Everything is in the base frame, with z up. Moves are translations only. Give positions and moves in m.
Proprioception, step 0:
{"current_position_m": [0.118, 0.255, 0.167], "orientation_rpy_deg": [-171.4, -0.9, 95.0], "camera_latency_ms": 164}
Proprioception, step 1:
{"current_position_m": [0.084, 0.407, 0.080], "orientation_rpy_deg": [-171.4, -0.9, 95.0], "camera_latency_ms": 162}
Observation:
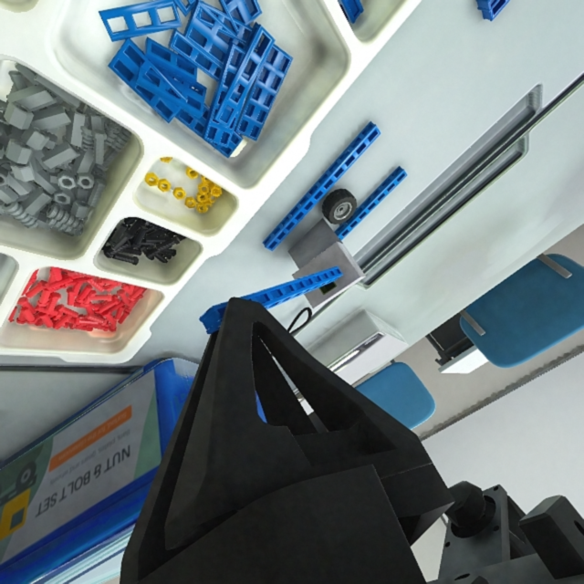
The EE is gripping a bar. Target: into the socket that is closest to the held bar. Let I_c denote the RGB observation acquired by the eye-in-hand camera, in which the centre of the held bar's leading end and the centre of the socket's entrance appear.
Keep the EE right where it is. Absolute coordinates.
[0.084, 0.407, 0.080]
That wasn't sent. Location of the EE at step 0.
[0.118, 0.255, 0.167]
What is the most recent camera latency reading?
162 ms
